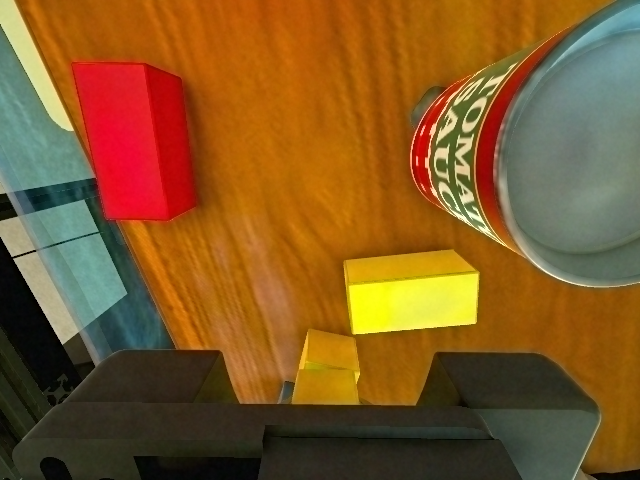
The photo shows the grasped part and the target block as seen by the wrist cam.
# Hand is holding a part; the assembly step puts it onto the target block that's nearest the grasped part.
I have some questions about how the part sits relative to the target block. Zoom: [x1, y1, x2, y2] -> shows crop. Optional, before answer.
[260, 330, 400, 470]
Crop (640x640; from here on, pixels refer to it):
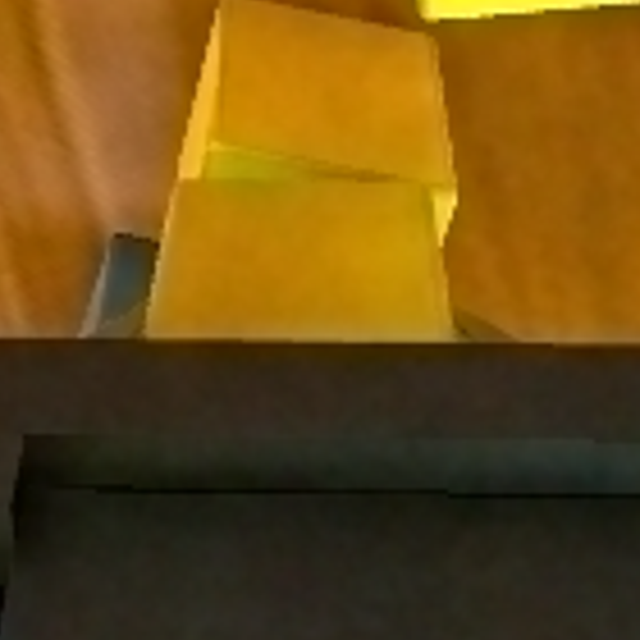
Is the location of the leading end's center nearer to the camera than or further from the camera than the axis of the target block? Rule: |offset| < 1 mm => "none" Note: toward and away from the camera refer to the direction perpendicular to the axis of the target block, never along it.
none
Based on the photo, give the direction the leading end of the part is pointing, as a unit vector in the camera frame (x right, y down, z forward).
[0.02, -0.11, 0.99]
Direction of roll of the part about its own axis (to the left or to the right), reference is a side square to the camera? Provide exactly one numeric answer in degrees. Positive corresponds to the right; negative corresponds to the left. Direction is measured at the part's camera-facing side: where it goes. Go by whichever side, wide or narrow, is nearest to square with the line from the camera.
0
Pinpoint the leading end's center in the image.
(303, 303)
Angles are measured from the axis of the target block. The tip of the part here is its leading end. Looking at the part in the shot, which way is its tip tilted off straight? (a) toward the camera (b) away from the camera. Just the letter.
b
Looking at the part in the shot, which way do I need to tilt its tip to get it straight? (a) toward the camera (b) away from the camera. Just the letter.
a
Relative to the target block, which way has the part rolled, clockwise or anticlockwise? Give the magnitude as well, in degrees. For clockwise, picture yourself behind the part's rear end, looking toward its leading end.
anticlockwise, 14 degrees
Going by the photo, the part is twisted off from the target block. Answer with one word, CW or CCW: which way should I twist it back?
CW
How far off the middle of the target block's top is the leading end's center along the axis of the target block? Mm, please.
5.1 mm
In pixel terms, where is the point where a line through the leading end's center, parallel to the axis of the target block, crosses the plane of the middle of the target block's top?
(303, 267)
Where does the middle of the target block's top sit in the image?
(305, 268)
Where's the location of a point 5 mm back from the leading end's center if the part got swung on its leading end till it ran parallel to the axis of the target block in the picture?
(303, 340)
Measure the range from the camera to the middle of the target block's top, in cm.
17.8 cm
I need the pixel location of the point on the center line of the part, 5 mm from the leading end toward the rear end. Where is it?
(303, 332)
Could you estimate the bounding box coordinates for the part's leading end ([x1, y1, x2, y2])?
[172, 175, 432, 429]
